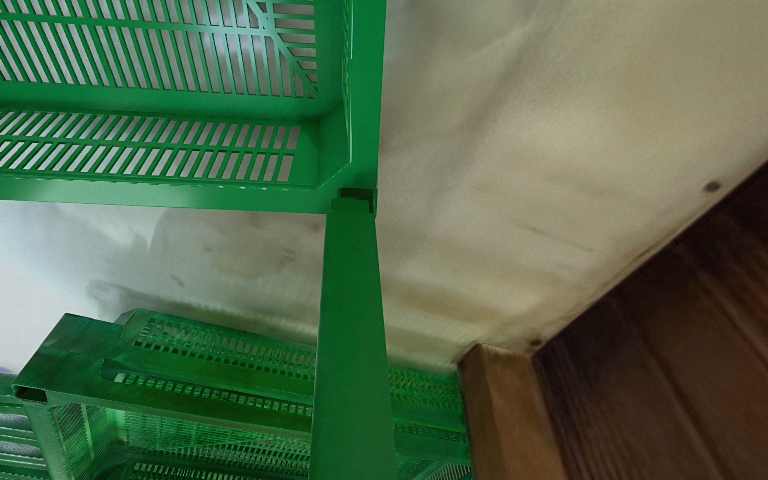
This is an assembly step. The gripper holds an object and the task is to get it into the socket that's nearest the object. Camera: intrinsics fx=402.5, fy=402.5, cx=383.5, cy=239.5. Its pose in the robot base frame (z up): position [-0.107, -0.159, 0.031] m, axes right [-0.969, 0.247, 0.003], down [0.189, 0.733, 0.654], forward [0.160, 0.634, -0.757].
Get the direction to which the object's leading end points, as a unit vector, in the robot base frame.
[0.07, -0.01, -1.00]

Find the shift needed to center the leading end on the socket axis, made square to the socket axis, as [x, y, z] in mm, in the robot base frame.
[-2.5, 1.5, 0.0]

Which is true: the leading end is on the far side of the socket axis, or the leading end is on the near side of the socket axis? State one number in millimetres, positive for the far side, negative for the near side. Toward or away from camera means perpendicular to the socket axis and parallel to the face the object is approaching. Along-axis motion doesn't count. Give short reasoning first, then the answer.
Leading end at (348, 214), socket at (355, 203)
Gap along the axis ≈ 8.8 mm
Pushed straight in, it lands at (349, 202)
Its miss has a component of 0.9 px to the near side
Scale that way ≈ 1.83 px/mm
Offset = 0.9 / 1.83 = 0.5 mm
So: -0.5

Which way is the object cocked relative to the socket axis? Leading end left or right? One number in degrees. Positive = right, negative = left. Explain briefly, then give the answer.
Leading end at (348, 214)
50 mm back along its center line: (348, 303)
If it were straight, that would be at (338, 304)
The difference has a component of 9.9 px right
At about 3.0 px/mm, that's 9.9 / 3.0 = 3.3 mm
Its tail end leans asin(3.3 / 50) = 4° that way, so its leading end points left
So: -4

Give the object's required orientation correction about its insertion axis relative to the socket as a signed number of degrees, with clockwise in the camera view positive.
-5°

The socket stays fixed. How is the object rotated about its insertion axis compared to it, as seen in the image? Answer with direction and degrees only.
clockwise 5 degrees

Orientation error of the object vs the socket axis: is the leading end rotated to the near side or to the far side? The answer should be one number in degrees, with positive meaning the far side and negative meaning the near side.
+1

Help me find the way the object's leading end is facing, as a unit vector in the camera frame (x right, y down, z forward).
[-0.07, -0.64, 0.76]

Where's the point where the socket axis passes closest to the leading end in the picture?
(354, 215)

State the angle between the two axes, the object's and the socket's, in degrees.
4

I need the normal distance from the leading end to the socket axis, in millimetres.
2.9
